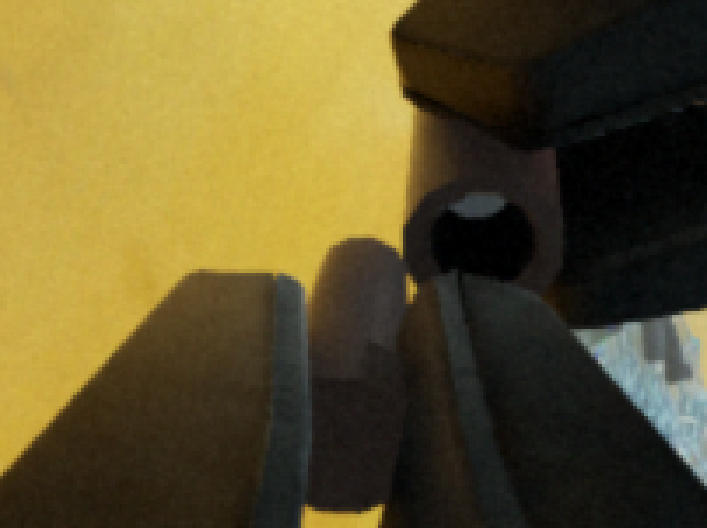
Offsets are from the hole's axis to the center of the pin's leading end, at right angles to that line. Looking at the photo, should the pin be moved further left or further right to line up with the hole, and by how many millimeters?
Further right, 6 mm
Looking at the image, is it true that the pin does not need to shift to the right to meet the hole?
No
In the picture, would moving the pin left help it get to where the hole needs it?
No
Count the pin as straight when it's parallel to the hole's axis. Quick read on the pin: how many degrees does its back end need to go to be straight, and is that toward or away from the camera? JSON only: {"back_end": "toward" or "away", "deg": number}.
{"back_end": "away", "deg": 4}
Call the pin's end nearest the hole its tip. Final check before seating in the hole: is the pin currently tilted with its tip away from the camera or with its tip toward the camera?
It is tilted with its tip 4° away from the camera.
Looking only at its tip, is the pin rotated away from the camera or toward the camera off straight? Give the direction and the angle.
Away from the camera, 4°
